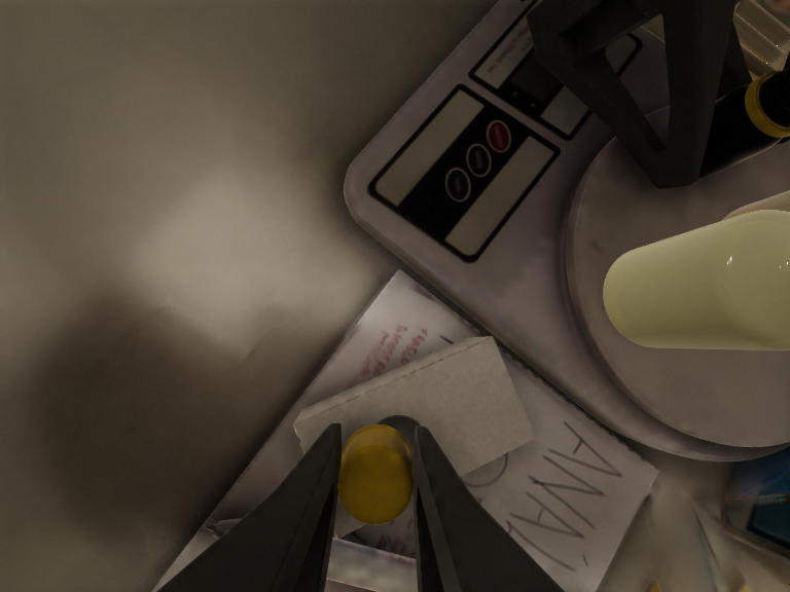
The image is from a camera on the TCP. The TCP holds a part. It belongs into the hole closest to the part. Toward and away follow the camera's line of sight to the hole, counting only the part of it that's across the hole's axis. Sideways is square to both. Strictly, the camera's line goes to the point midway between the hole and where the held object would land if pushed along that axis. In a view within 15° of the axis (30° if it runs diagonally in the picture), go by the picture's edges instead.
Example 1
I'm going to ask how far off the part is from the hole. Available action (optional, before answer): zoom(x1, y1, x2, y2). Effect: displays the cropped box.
zoom(290, 350, 470, 530)
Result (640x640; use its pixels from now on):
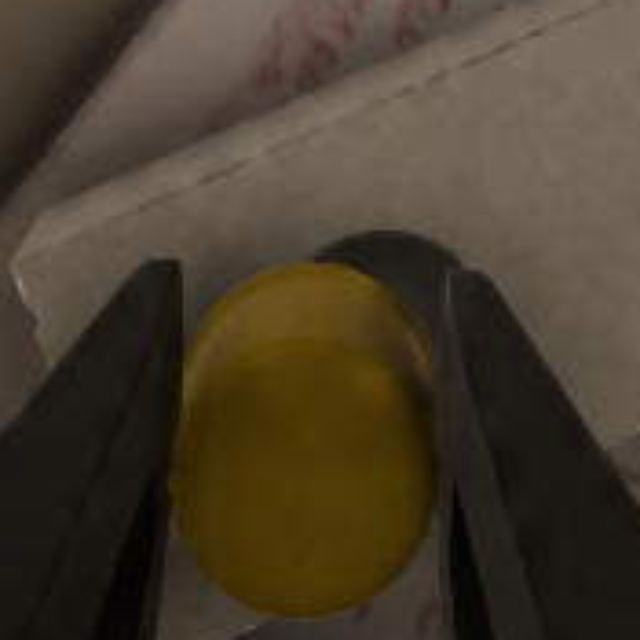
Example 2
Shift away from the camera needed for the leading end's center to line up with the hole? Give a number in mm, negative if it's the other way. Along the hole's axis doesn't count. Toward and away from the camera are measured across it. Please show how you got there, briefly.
Leading end at (310, 395), hole at (382, 355)
Gap along the axis ≈ 13.6 mm
Pushed straight in, it lands at (297, 351)
Its miss has a component of 40.7 px towards the camera
Scale that way ≈ 10.79 px/mm
Offset = 40.7 / 10.79 = 3.8 mm
=> 3.8
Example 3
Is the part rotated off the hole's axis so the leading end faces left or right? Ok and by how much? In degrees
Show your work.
Leading end at (310, 395)
10 mm back along its center line: (307, 437)
If it were straight, that would be at (322, 435)
The difference has a component of 14.4 px left
At about 13.33 px/mm, that's 14.4 / 13.33 = 1.1 mm
Its back end leans asin(1.1 / 10) = 6° that way, so its leading end points right
=> 6° right
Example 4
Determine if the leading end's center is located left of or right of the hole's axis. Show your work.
Leading end at (310, 395), hole at (382, 355)
Gap along the axis ≈ 13.6 mm
Pushed straight in, it lands at (297, 351)
Its miss has a component of 77.0 px left
Scale that way ≈ 10.73 px/mm
Offset = 77.0 / 10.73 = 7.2 mm
=> left
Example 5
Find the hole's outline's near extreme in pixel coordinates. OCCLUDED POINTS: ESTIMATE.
(334, 241)
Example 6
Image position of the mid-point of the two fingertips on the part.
(312, 324)
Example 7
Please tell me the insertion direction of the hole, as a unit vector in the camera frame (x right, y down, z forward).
[-0.14, 0.13, 0.98]
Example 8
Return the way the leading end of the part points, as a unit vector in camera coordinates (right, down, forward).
[-0.02, 0.12, 0.99]
